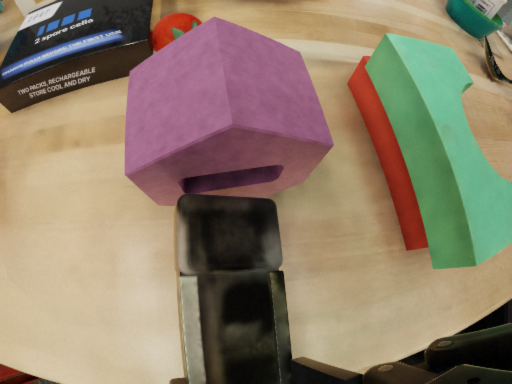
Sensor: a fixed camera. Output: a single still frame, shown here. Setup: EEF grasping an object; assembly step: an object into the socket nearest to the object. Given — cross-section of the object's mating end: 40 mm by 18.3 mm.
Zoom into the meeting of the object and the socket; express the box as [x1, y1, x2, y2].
[50, 74, 360, 384]
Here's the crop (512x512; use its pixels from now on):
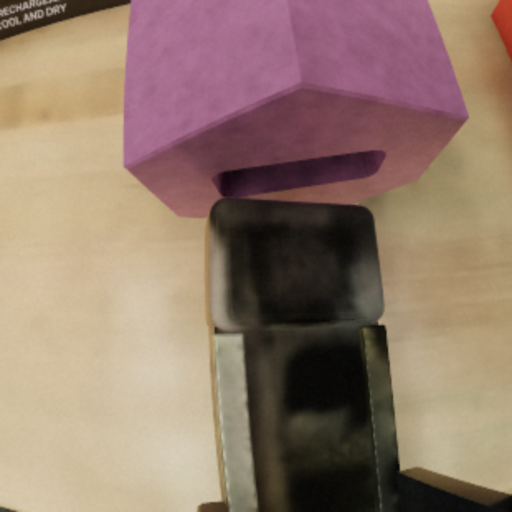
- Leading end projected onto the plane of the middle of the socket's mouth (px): (284, 172)
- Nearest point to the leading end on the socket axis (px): (306, 210)
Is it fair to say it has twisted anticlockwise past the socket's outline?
No
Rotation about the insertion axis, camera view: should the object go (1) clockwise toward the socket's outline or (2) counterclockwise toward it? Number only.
2
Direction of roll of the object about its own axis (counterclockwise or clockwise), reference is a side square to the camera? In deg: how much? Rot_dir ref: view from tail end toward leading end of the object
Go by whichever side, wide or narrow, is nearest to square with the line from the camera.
19° clockwise
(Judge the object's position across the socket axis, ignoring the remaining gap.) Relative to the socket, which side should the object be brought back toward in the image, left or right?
Right
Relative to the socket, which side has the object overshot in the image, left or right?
Left
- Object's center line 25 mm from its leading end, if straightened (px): (307, 311)
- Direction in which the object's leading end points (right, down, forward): [-0.09, -0.93, 0.36]
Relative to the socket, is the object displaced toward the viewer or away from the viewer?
Toward the viewer
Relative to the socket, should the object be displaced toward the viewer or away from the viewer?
Away from the viewer
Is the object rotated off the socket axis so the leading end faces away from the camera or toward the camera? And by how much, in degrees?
6° away
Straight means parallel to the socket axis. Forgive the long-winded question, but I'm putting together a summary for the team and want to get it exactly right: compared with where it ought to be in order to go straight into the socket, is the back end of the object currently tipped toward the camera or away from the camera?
Toward
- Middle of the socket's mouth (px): (300, 175)
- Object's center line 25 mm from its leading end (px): (296, 312)
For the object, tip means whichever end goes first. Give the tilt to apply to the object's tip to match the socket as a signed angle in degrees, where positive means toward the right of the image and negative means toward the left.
-6°
